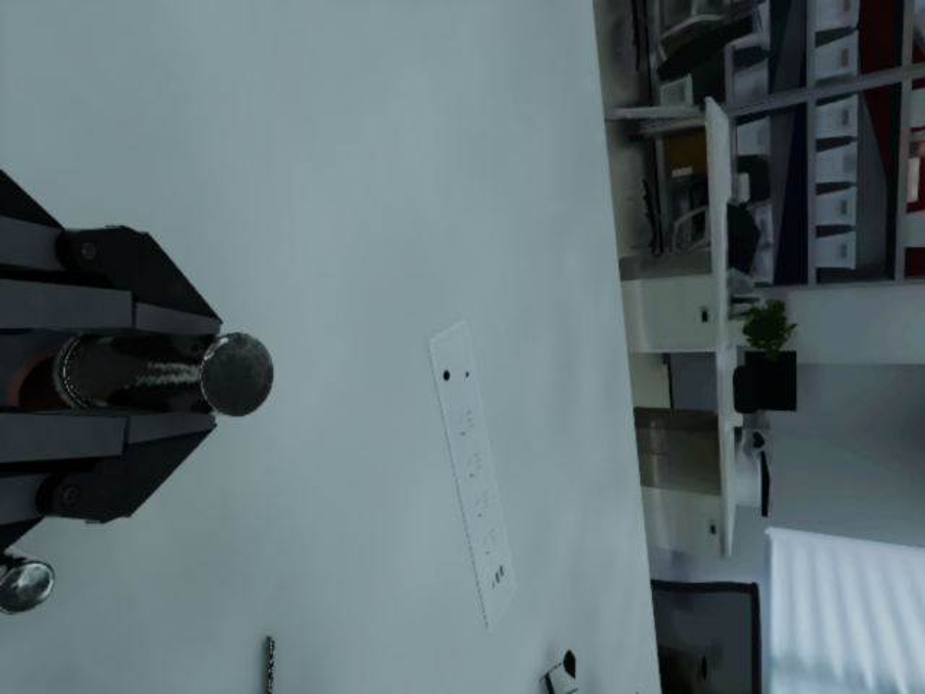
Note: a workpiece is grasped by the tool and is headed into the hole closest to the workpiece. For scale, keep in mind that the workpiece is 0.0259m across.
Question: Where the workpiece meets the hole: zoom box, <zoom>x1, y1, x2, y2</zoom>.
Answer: <zoom>0, 200, 370, 570</zoom>
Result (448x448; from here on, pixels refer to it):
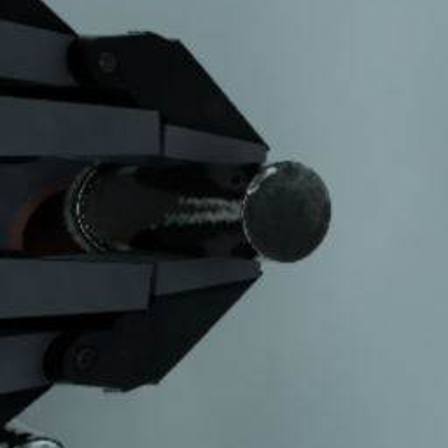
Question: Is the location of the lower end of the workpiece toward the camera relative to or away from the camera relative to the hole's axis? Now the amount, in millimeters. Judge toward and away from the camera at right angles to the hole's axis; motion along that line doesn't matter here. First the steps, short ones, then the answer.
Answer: Leading end at (122, 207), hole at (88, 238)
Gap along the axis ≈ 15.5 mm
Pushed straight in, it lands at (93, 206)
Its miss has a component of 0.8 px away from the camera
Scale that way ≈ 4.48 px/mm
Offset = 0.8 / 4.48 = 0.2 mm
Answer: 0.2 mm away
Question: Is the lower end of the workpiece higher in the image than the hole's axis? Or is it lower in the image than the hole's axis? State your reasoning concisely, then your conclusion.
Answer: Leading end at (122, 207), hole at (88, 238)
Gap along the axis ≈ 15.5 mm
Pushed straight in, it lands at (93, 206)
Its miss has a component of 32.3 px up in the image
Scale that way ≈ 3.92 px/mm
Offset = 32.3 / 3.92 = 8.2 mm
Answer: Higher
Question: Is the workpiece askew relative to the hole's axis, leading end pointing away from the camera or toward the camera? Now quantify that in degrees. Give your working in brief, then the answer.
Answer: Leading end at (122, 207)
50 mm back along its center line: (244, 210)
If it were straight, that would be at (242, 210)
The difference has a component of 2.2 px away from the camera
At about 4.65 px/mm, that's 2.2 / 4.65 = 0.5 mm
Its rear end leans asin(0.5 / 50) = 1° that way, so its leading end points toward the camera
Answer: 1° toward
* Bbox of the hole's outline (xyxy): [21, 185, 145, 291]
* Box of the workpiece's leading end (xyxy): [59, 154, 177, 259]
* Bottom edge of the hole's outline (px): (81, 292)
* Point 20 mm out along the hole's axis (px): (126, 241)
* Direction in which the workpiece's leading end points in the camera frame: [-0.86, 0.01, 0.51]
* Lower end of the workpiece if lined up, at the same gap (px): (117, 241)
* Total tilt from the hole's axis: 1°
